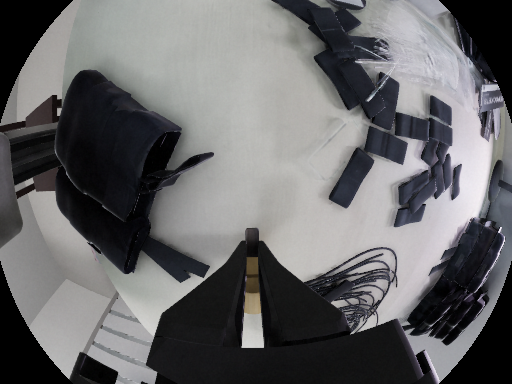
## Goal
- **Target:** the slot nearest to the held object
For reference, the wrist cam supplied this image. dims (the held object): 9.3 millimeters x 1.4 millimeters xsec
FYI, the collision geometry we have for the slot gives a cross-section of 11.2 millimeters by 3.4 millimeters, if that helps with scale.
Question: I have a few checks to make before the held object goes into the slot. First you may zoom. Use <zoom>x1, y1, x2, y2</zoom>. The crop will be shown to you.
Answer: <zoom>190, 200, 290, 300</zoom>
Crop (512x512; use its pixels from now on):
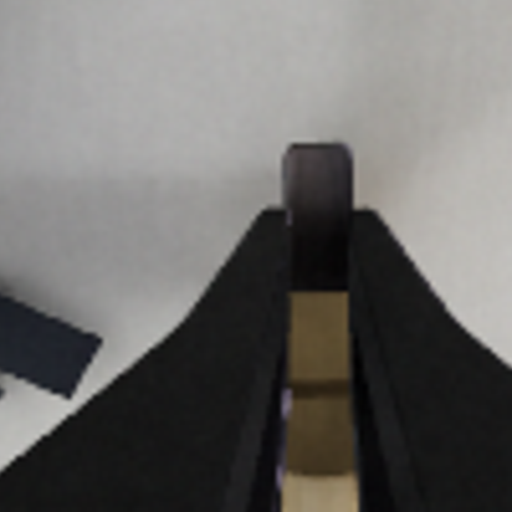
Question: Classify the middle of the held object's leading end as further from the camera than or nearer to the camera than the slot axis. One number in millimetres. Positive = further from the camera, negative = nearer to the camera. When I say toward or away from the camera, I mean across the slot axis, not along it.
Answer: -3.0
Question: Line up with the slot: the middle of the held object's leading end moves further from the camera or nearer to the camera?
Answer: further
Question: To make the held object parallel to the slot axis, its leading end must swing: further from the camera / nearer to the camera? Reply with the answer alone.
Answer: further
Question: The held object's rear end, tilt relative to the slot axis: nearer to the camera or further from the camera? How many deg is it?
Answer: 12° further
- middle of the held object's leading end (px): (319, 290)
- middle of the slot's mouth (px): (322, 389)
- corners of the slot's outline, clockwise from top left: (283, 381), (361, 379), (362, 396), (283, 397)
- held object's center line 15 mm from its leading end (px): (316, 183)
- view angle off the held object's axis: 61°
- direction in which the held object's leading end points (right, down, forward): [0.01, 0.99, 0.14]
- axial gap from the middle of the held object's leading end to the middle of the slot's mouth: 22.0 mm
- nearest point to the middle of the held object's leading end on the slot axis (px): (319, 275)
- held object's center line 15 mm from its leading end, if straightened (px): (316, 195)
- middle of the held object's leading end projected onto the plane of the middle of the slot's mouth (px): (321, 403)
